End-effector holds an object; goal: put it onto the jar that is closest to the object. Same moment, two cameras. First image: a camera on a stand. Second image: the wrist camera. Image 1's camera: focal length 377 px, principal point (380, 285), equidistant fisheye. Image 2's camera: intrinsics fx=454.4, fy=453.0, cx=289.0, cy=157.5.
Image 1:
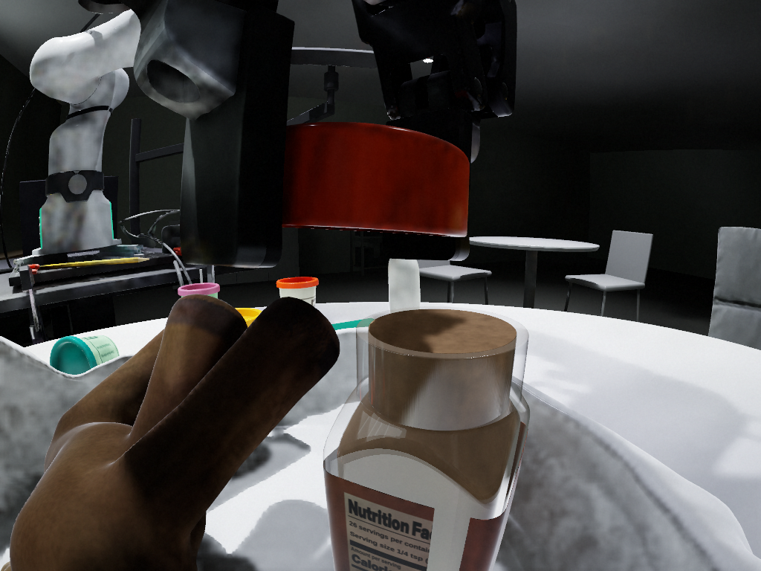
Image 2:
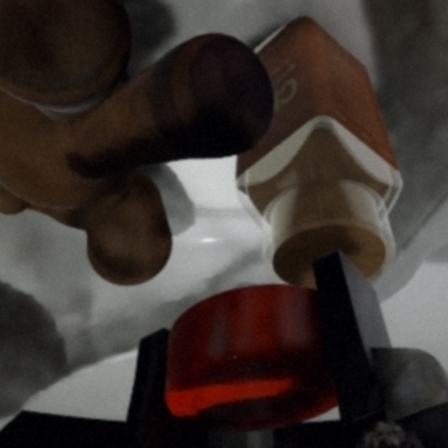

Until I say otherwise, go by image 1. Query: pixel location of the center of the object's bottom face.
(351, 229)
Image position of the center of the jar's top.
(442, 326)
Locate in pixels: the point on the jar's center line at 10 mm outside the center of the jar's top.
(444, 280)
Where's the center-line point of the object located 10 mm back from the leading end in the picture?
(355, 178)
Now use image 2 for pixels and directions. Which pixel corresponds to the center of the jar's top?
(329, 261)
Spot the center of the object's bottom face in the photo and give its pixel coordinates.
(259, 333)
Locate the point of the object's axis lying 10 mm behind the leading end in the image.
(262, 374)
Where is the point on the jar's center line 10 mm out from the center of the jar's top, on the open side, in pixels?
(333, 292)
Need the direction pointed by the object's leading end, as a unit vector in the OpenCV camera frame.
[-0.12, -0.66, 0.74]
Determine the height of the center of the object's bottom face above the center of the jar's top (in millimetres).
21.0
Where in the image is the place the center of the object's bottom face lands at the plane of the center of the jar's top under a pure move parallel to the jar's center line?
(259, 262)
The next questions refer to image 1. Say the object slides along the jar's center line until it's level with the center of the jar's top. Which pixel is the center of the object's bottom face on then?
(353, 334)
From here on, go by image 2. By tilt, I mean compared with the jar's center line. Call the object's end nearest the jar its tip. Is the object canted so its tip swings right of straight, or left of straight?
Left
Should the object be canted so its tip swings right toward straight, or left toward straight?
Right
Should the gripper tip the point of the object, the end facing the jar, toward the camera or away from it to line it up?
Toward the camera
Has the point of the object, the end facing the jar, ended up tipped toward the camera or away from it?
Away from it
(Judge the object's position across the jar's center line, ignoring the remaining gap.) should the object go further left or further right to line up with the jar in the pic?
further right
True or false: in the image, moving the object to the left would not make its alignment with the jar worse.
False
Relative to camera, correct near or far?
Far
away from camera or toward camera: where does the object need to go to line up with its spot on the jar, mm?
away from camera, 1.7 mm
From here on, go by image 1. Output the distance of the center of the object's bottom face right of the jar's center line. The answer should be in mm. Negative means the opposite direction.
-18.7
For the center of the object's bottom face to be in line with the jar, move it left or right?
right
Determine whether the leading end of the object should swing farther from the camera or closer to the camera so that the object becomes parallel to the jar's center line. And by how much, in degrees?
3 degrees farther
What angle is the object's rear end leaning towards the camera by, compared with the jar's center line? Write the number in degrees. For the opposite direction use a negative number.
-3
